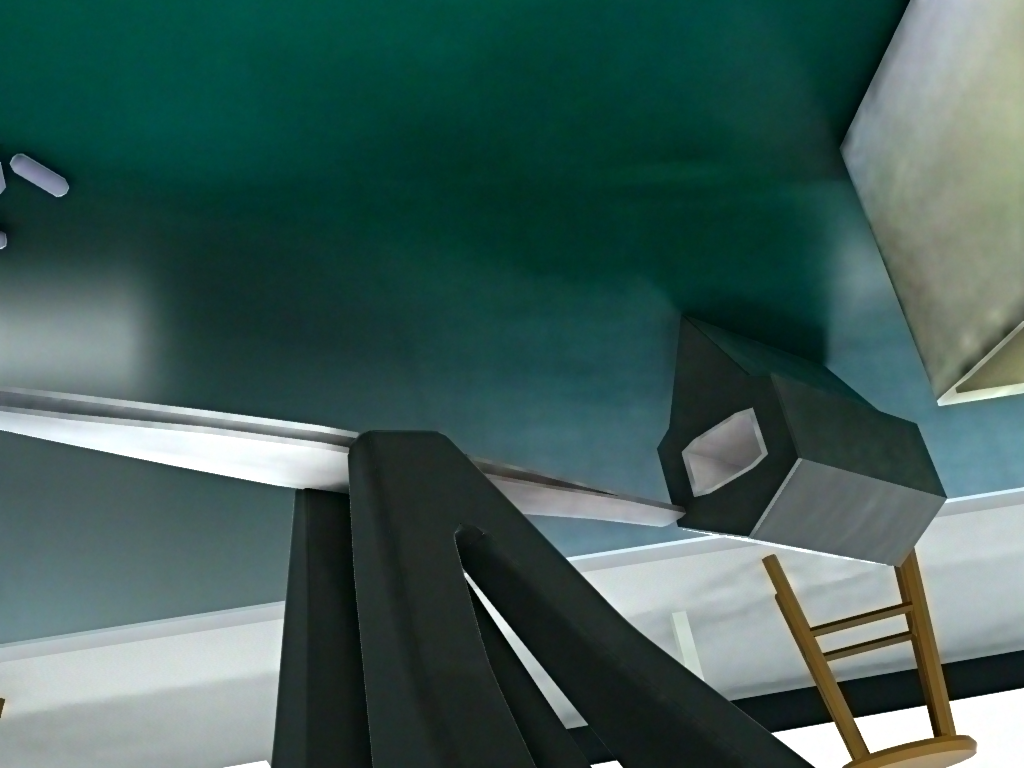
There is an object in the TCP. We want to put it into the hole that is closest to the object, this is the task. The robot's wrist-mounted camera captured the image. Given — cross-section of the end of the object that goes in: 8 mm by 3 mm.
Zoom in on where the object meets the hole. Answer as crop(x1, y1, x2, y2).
crop(540, 320, 890, 670)
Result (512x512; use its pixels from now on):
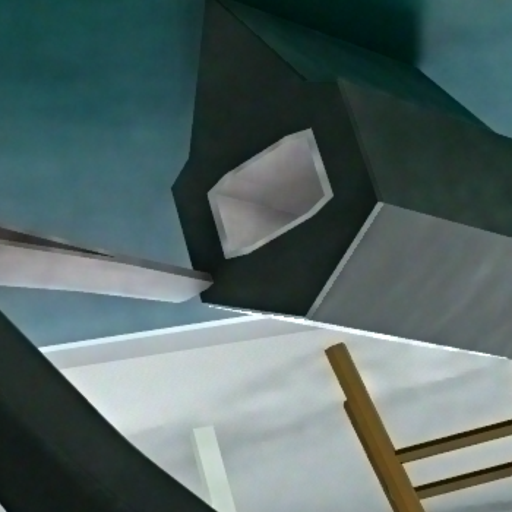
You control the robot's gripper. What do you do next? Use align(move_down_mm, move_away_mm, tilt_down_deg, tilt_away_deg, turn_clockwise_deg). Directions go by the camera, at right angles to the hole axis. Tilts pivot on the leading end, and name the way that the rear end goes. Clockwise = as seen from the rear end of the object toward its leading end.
align(-11.8, -7.2, -1, 7, 2)
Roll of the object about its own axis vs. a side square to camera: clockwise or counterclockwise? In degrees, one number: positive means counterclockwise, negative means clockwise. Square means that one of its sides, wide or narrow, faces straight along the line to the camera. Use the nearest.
33
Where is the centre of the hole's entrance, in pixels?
[267, 194]
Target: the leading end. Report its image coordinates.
[194, 288]
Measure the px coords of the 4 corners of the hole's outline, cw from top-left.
[212, 188], [303, 130], [326, 201], [232, 256]
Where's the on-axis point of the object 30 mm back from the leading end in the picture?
[15, 258]
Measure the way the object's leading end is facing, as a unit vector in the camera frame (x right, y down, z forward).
[0.69, 0.18, 0.70]
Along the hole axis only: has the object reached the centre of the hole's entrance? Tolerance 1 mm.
yes
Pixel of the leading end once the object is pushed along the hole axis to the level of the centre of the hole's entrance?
[196, 288]
